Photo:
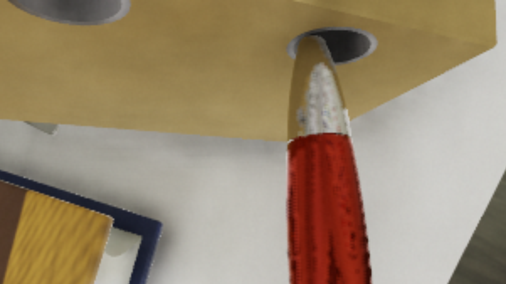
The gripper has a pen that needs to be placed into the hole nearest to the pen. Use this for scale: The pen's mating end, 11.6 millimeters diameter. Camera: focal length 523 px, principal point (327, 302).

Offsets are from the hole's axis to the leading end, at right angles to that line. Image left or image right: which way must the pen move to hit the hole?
Image right
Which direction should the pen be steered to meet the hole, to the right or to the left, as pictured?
It should be steered to the right.
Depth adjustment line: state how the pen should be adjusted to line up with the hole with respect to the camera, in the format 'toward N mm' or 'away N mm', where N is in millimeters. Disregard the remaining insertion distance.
away 4.7 mm
